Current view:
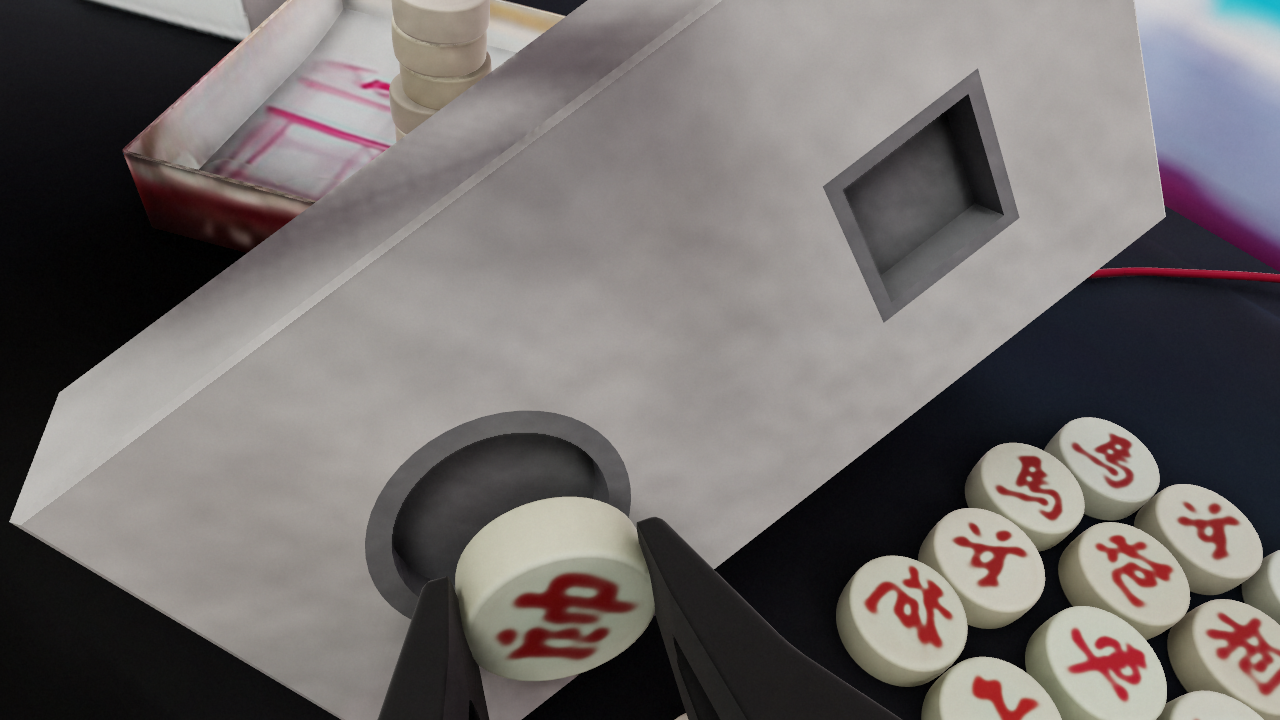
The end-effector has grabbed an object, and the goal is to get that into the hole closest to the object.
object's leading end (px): (549, 561)
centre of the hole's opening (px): (505, 527)
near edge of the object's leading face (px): (522, 501)
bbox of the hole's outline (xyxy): [391, 432, 609, 614]
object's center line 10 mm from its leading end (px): (563, 619)
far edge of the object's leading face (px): (572, 614)
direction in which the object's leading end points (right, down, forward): [-0.27, -0.57, 0.77]
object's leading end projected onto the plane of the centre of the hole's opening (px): (541, 544)
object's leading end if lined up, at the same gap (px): (513, 545)

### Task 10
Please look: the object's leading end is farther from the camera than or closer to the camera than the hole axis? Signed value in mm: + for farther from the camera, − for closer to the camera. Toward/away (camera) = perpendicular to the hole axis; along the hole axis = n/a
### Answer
+5.6

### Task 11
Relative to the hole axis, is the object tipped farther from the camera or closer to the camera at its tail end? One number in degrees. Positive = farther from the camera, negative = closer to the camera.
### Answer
+6

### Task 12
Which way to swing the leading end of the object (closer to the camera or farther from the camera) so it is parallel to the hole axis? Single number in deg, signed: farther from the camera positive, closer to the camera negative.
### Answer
+6

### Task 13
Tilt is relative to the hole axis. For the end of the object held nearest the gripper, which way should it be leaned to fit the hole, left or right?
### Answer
right
